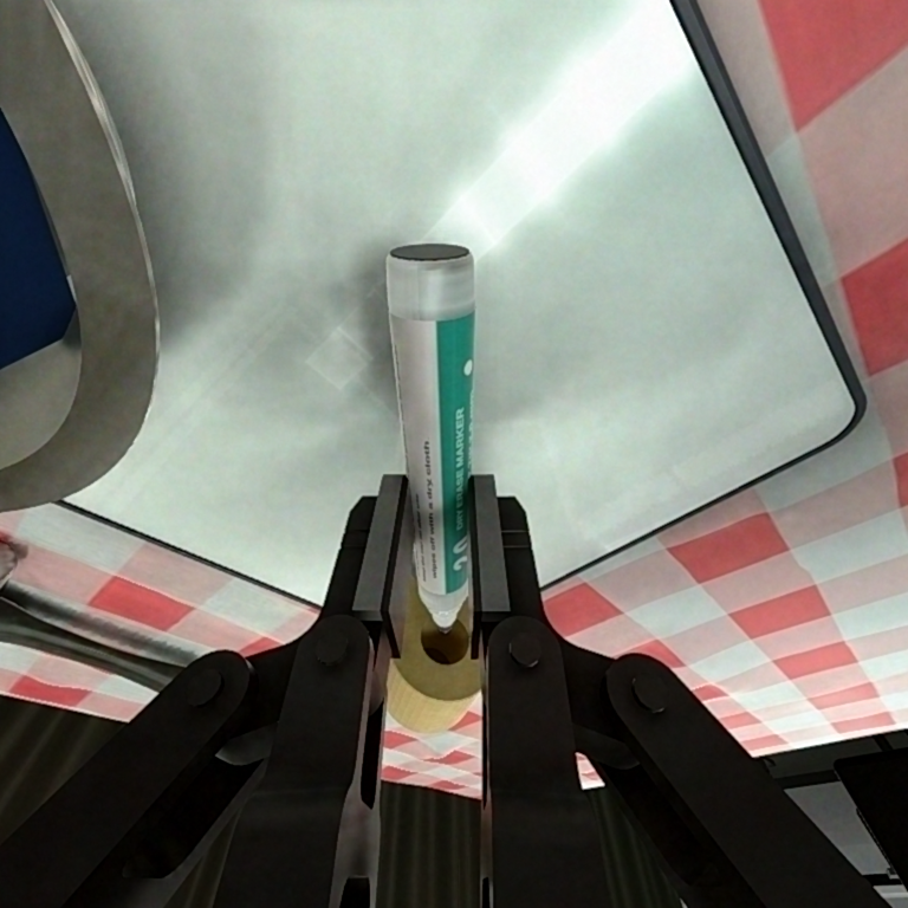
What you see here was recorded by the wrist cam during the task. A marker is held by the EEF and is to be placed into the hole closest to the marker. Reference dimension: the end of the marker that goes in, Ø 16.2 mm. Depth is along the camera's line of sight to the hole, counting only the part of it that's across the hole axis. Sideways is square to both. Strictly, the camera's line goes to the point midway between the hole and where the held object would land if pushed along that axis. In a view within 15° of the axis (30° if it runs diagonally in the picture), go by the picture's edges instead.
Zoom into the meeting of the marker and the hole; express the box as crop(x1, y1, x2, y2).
crop(400, 500, 570, 670)
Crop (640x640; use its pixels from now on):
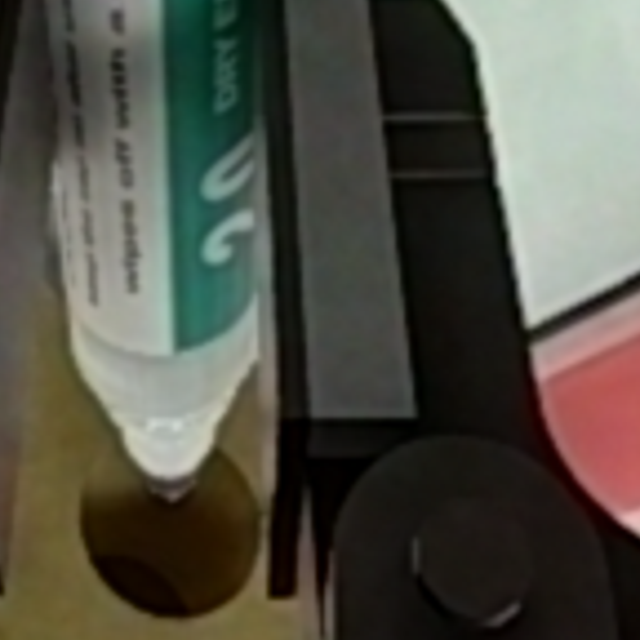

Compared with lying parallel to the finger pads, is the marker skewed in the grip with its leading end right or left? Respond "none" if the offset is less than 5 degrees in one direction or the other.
none

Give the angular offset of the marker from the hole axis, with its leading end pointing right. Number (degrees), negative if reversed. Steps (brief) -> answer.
Leading end at (171, 492)
50 mm back along its center line: (158, 157)
If it were straight, that would be at (314, 189)
The difference has a component of 153.6 px left
At about 12.97 px/mm, that's 153.6 / 12.97 = 11.8 mm
Its back end leans asin(11.8 / 50) = 14° that way, so its leading end points right
So: 14

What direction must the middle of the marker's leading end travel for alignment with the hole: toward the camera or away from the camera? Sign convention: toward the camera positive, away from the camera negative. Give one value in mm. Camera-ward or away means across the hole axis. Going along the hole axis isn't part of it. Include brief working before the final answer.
Leading end at (171, 492), hole at (171, 520)
Gap along the axis ≈ 0.6 mm
Pushed straight in, it lands at (170, 495)
Its miss has a component of 20.9 px away from the camera
Scale that way ≈ 9.76 px/mm
Offset = 20.9 / 9.76 = 2.1 mm
So: 2.1

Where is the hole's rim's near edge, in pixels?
(130, 606)

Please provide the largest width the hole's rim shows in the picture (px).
197 px

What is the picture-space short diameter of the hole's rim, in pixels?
178 px

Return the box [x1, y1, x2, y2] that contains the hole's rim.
[78, 429, 263, 619]

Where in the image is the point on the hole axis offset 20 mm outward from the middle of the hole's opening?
(221, 417)

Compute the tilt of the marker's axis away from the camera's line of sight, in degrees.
28 degrees

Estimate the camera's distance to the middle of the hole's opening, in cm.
15.8 cm

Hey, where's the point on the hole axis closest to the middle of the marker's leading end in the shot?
(173, 517)
